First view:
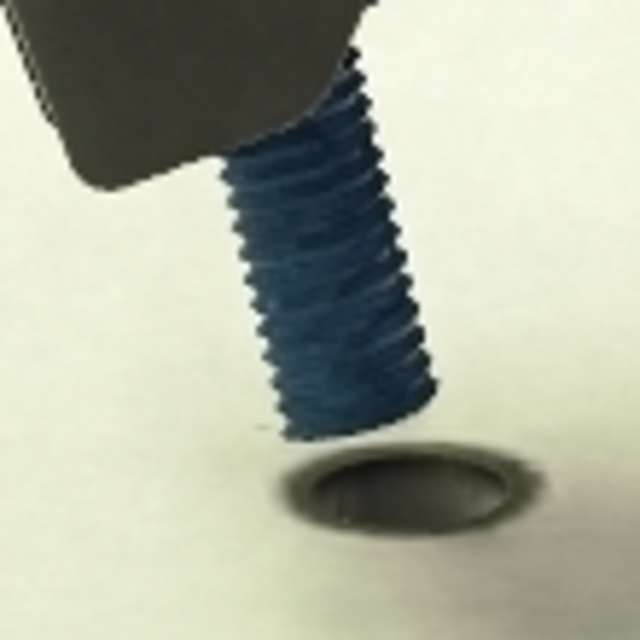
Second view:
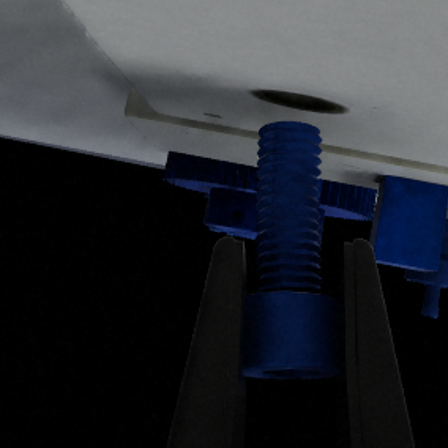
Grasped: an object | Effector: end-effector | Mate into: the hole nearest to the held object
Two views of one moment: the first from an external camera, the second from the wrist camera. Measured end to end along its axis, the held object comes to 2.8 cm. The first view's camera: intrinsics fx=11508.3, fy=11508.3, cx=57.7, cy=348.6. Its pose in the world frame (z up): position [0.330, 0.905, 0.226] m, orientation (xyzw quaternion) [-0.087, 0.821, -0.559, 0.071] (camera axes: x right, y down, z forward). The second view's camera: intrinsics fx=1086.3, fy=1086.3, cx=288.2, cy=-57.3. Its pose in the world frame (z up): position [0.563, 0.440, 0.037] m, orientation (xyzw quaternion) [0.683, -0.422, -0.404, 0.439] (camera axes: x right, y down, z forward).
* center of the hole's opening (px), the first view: [410, 489]
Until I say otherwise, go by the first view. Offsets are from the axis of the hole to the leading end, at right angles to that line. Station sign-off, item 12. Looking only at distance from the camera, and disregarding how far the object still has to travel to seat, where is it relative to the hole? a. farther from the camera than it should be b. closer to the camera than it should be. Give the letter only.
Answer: b
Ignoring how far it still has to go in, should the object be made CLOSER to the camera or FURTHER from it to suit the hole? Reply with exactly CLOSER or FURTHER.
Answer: FURTHER
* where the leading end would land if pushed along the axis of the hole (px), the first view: [362, 496]
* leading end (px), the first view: [361, 417]
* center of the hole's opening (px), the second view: [299, 101]
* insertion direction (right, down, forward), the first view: [0.02, 0.93, 0.36]
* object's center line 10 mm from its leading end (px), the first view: [316, 219]
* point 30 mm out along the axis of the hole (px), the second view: [254, 350]
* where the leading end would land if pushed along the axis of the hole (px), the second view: [295, 98]
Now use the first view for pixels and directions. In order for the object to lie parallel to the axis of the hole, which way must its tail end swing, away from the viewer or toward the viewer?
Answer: toward
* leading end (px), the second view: [290, 130]
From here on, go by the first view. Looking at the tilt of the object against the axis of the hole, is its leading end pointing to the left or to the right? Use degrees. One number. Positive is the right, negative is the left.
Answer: +12.0
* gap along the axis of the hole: 4.1 mm
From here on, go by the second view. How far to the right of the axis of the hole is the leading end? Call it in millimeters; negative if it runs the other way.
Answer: -0.5
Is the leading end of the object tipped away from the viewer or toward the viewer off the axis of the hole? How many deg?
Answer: away, 11.2 degrees
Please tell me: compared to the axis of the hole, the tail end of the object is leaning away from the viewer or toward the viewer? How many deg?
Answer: toward, 11.2 degrees
